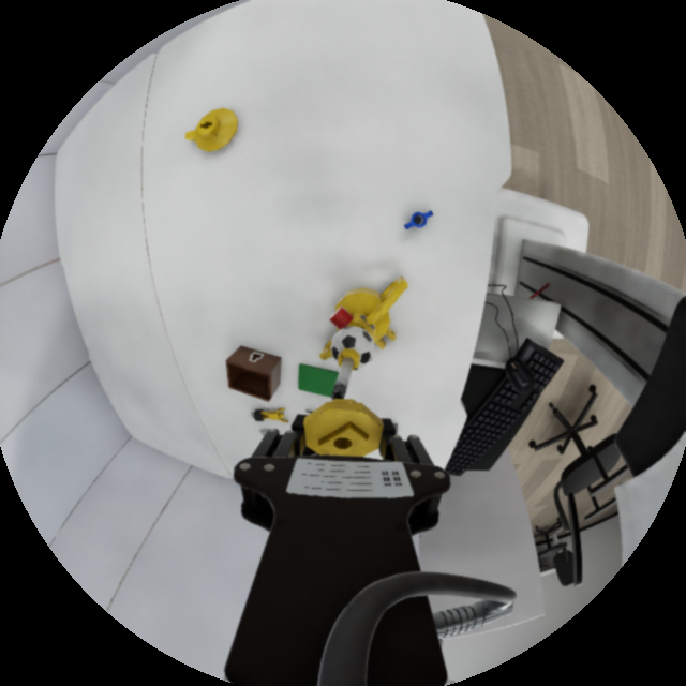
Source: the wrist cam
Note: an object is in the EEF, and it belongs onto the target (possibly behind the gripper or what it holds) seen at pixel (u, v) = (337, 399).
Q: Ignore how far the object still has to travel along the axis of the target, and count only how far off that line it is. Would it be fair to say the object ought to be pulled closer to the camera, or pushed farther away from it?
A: pushed
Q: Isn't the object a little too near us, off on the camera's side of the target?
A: Yes
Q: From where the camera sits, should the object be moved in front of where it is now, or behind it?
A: behind
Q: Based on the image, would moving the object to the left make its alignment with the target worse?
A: No
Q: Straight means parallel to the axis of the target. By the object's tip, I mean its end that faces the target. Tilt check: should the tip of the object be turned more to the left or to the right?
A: right
